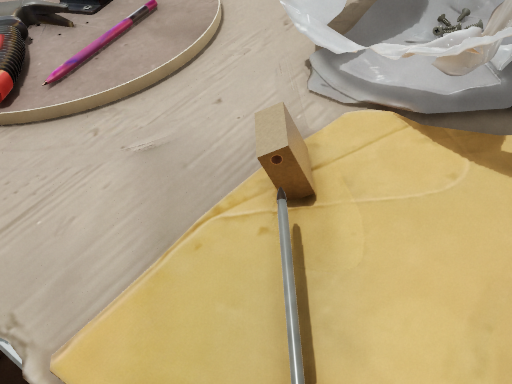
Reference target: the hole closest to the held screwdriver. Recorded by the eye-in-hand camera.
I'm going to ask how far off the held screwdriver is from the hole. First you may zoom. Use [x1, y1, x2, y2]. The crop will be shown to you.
[230, 140, 340, 250]
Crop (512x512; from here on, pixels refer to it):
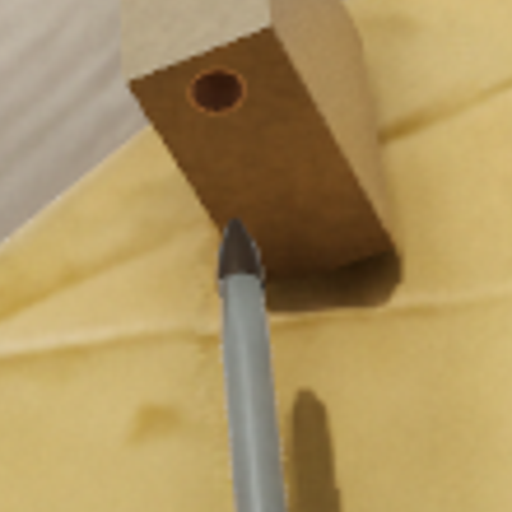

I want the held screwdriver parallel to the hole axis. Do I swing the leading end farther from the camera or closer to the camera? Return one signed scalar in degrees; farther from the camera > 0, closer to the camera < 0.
3

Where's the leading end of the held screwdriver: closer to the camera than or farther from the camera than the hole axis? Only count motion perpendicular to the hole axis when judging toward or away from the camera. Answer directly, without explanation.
farther

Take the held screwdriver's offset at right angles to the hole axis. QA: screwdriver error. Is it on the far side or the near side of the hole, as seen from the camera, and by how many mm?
Far side, 7.2 mm

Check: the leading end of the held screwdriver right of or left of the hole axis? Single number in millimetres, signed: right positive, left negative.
0.6

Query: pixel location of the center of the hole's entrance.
[217, 91]

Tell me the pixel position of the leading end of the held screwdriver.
[234, 220]

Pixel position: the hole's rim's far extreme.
[219, 111]

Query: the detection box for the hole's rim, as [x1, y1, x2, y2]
[191, 71, 243, 111]

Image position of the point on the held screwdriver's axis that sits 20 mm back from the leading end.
[247, 361]

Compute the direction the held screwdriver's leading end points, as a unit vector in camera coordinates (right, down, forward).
[-0.03, -0.72, 0.69]

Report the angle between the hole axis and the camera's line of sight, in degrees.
40

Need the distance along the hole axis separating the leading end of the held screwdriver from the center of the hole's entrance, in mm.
13.2

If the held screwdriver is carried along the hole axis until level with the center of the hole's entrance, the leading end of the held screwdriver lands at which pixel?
[227, 140]

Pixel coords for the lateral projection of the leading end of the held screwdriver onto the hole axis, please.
[224, 171]
